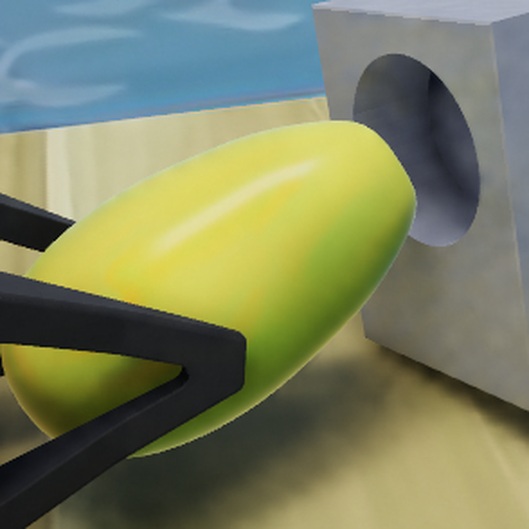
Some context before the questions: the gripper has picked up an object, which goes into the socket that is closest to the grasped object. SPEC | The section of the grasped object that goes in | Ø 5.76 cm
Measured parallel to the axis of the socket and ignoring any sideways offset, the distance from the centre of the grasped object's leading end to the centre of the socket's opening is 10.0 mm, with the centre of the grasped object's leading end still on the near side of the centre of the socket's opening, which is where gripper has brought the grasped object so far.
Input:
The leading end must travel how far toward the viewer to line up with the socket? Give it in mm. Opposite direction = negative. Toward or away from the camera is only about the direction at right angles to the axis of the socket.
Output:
-2.4

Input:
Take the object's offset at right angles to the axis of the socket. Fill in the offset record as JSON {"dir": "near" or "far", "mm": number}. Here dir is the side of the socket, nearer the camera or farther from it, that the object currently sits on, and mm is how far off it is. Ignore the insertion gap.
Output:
{"dir": "near", "mm": 2.4}

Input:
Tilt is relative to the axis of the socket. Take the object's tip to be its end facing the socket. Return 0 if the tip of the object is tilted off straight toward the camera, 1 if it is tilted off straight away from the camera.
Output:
0

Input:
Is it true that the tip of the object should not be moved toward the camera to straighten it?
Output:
Yes

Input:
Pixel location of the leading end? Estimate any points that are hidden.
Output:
[391, 164]

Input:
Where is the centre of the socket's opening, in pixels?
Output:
[413, 151]

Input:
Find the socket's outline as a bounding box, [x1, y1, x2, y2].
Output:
[353, 53, 479, 246]

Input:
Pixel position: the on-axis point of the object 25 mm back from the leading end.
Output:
[317, 212]

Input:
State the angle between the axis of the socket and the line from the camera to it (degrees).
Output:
56

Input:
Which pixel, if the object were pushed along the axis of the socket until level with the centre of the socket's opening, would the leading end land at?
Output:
[418, 154]

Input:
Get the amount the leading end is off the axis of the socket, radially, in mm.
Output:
2.8
